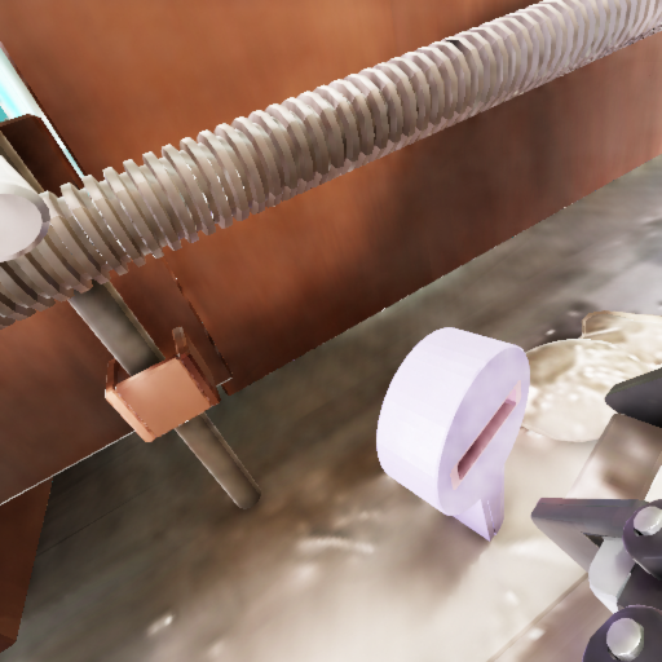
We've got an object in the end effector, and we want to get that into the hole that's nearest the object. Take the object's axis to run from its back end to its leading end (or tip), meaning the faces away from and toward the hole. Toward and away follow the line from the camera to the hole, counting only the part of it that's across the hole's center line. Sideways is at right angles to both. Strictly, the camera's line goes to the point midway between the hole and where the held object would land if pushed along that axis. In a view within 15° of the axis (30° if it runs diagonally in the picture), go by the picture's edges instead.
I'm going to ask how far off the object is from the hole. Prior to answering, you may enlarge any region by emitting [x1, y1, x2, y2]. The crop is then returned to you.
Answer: [332, 310, 662, 640]
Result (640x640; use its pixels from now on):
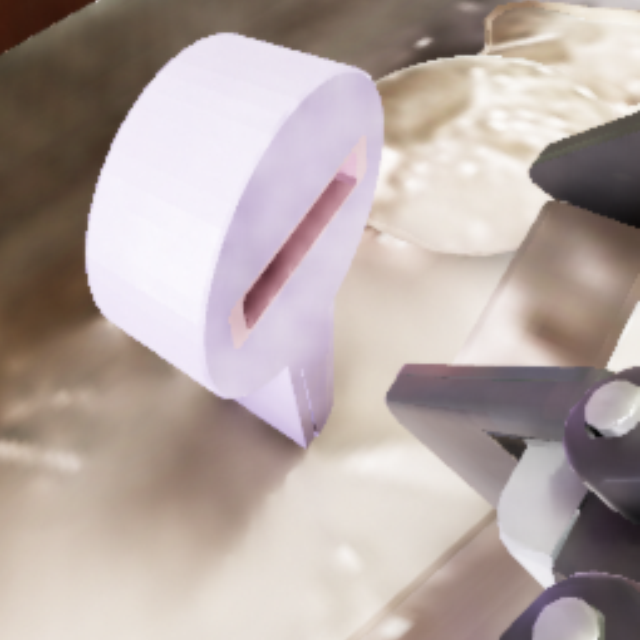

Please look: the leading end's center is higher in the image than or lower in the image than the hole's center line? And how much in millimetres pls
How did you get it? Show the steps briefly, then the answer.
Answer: Leading end at (492, 303), hole at (304, 236)
Gap along the axis ≈ 28.5 mm
Pushed straight in, it lands at (306, 219)
Its miss has a component of 15.6 px toward the top of the picture
Scale that way ≈ 5.67 px/mm
Offset = 15.6 / 5.67 = 2.8 mm
Answer: 2.8 mm higher

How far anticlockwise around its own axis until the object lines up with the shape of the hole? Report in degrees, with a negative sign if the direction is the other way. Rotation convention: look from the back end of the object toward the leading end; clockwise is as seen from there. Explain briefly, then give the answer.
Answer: Across its leading end, its midline runs from (430, 411) to (547, 206)
Matched to the hole, that would run from (430, 401) to (545, 218)
So it's rolled about 9° anticlockwise
Answer: -9

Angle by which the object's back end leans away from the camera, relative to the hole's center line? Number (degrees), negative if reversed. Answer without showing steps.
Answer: -1

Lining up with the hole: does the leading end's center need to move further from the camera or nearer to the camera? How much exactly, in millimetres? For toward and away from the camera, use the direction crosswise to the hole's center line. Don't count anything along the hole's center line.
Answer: 2.4 mm further

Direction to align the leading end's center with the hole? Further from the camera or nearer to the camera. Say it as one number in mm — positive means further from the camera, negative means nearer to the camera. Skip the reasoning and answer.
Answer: 2.4

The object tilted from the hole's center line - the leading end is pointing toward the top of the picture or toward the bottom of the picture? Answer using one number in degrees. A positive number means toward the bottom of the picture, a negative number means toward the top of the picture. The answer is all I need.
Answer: -2

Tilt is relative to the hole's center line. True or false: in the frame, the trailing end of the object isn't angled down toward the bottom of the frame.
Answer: False
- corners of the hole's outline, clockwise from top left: (356, 147), (357, 182), (247, 333), (241, 300)
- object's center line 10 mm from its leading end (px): (573, 343)
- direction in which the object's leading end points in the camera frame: [-0.63, -0.29, 0.72]
